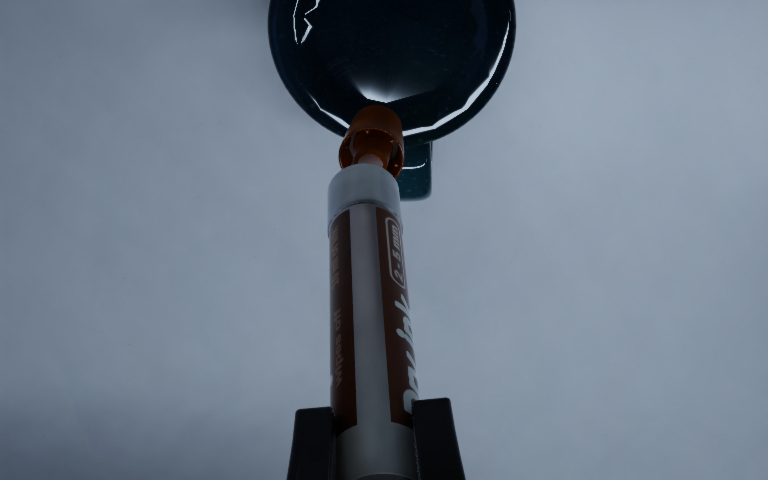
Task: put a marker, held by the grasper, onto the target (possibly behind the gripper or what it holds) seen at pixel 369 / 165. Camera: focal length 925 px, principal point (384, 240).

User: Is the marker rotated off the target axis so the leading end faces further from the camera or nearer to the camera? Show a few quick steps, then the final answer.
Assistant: Leading end at (363, 192)
50 mm back along its center line: (370, 332)
If it were straight, that would be at (342, 295)
The difference has a component of 34.2 px further from the camera
At about 4.12 px/mm, that's 34.2 / 4.12 = 8.3 mm
Its back end leans asin(8.3 / 50) = 10° that way, so its leading end points nearer to the camera
=> nearer

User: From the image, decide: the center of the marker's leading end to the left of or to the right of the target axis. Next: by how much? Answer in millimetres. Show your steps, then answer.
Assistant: Leading end at (363, 192), target at (369, 165)
Gap along the axis ≈ 17.1 mm
Pushed straight on, it lands at (368, 166)
Its miss has a component of 1.2 px to the left
Scale that way ≈ 3.75 px/mm
Offset = 1.2 / 3.75 = 0.3 mm
=> left, 0.3 mm

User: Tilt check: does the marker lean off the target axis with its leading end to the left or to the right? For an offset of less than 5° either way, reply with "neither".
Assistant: left
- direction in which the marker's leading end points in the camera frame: [-0.05, -0.62, 0.78]
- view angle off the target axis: 23°
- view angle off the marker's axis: 36°
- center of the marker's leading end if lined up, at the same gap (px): (364, 192)
